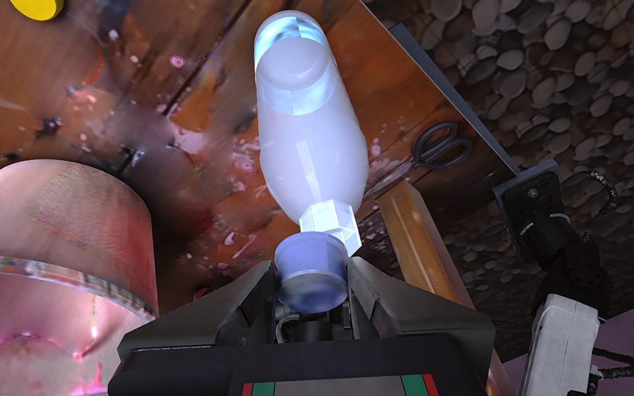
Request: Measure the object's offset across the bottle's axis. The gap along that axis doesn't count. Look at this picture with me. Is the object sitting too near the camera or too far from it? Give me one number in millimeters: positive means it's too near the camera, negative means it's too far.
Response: -1.5 mm
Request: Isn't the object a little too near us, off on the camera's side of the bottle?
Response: No
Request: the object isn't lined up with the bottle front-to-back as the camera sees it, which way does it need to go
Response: forward, toward the camera
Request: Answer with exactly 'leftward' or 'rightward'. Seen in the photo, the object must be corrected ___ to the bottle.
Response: rightward
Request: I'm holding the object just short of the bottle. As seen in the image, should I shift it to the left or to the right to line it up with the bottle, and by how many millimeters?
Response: To the right, 10.4 mm
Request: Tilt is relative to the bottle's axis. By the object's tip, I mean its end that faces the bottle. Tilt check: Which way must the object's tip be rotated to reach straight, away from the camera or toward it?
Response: The tip must be rotated 5° toward the camera.
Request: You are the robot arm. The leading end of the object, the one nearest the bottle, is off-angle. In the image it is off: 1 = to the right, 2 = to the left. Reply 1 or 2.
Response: 1
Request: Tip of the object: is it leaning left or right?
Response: Right.
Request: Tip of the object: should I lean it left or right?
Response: Left.
